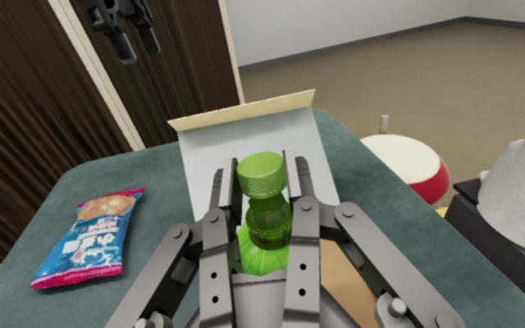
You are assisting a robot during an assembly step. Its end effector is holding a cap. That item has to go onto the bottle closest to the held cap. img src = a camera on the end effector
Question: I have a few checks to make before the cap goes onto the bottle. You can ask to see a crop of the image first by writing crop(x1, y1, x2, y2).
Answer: crop(220, 130, 320, 230)
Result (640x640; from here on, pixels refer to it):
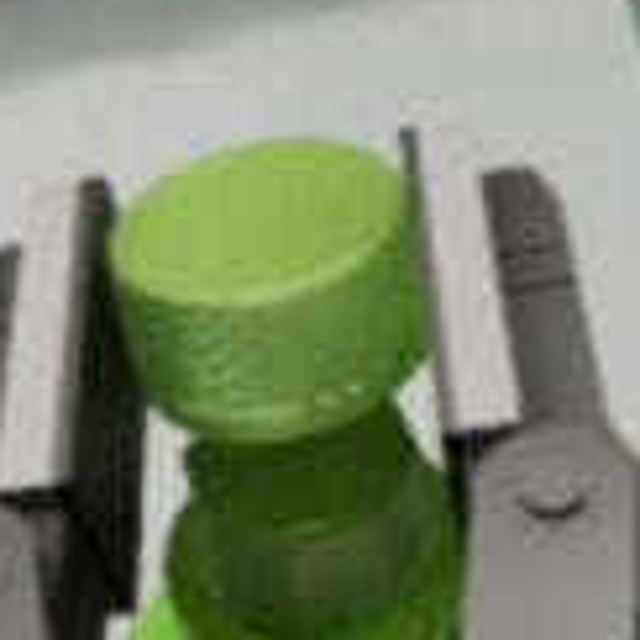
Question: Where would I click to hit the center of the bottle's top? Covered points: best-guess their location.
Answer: x=299, y=452
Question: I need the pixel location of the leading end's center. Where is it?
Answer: x=285, y=343
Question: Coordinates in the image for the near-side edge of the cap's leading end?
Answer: x=302, y=437
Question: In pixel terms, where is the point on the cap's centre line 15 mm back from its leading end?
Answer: x=255, y=217
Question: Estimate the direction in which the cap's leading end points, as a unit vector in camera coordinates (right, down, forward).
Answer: [0.20, 0.84, 0.51]
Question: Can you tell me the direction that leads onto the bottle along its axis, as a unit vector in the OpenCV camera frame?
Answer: [0.14, 0.78, 0.61]
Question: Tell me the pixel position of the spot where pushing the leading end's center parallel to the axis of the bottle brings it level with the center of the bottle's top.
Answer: x=299, y=420
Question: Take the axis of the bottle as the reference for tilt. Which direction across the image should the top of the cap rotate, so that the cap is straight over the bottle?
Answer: Right
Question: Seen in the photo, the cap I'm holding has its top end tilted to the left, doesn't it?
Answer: Yes
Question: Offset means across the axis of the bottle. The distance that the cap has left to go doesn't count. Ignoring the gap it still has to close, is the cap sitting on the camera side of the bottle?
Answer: No
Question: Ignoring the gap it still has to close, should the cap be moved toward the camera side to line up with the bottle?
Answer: Yes
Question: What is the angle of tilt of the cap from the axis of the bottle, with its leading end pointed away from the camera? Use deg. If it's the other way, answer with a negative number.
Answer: -7
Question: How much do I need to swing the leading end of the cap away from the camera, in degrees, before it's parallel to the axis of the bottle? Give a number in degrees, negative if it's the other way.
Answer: 7
